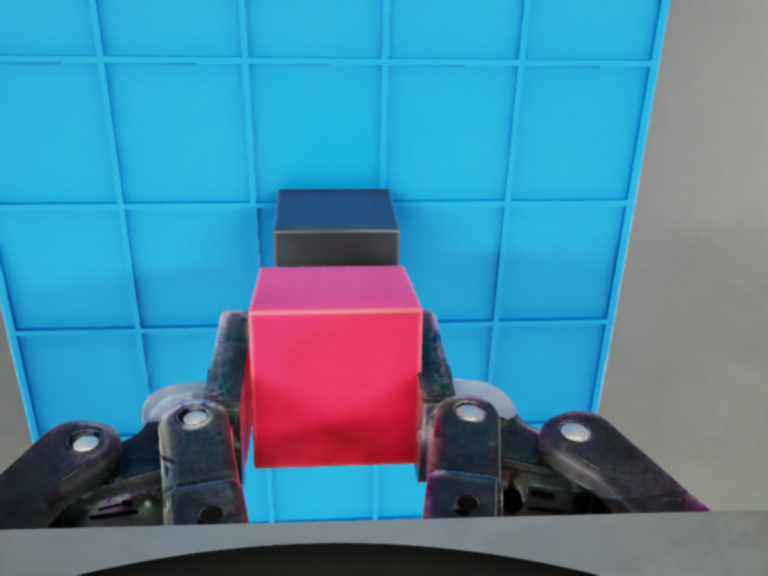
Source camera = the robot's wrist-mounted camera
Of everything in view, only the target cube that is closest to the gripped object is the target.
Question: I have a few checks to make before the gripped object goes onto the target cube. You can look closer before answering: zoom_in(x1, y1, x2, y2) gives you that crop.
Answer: zoom_in(150, 206, 520, 576)
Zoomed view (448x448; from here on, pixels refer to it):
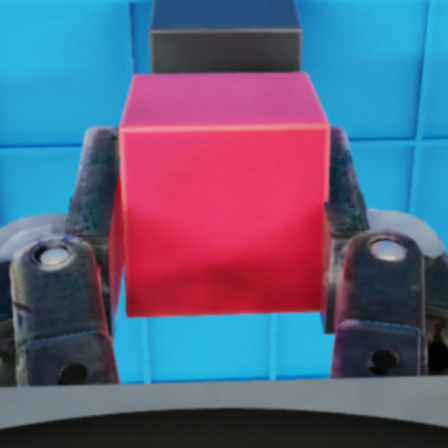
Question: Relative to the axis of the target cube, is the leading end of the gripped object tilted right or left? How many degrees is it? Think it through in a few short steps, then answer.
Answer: Leading end at [221, 154]
30 mm back along its center line: [225, 212]
If it were straight, that would be at [225, 239]
The difference has a component of 1.6 px right
At about 5.7 px/mm, that's 1.6 / 5.7 = 0.3 mm
Its rear end leans asin(0.3 / 30) = 1° that way, so its leading end points left
So: 1 deg left
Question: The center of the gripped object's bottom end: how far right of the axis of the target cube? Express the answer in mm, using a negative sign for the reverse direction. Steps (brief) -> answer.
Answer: Leading end at [221, 154], target cube at [226, 98]
Gap along the axis ≈ 29.6 mm
Pushed straight on, it lands at [219, 91]
Its miss has a component of 7.1 px left
Scale that way ≈ 4.27 px/mm
Offset = 7.1 / 4.27 = 1.7 mm
So: -1.7
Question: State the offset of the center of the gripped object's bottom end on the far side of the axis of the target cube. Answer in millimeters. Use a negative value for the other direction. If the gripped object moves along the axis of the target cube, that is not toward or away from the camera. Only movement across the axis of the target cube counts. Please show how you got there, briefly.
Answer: Leading end at [221, 154], target cube at [226, 98]
Gap along the axis ≈ 29.6 mm
Pushed straight on, it lands at [219, 91]
Its miss has a component of 7.4 px toward the camera
Scale that way ≈ 3.82 px/mm
Offset = 7.4 / 3.82 = 1.9 mm
So: -1.9
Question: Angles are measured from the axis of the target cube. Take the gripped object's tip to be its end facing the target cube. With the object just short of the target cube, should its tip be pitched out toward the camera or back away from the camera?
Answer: Out toward the camera
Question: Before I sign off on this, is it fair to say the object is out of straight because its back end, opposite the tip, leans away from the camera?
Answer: No
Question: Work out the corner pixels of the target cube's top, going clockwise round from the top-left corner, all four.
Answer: [147, 29], [303, 28], [298, 162], [153, 165]
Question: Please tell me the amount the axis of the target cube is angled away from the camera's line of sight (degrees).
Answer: 26
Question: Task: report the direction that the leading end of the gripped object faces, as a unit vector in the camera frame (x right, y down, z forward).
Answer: [-0.09, -0.28, 0.96]
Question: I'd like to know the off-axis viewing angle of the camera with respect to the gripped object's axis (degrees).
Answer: 20
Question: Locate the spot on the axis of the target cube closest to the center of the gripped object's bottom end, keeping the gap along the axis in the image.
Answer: [230, 162]
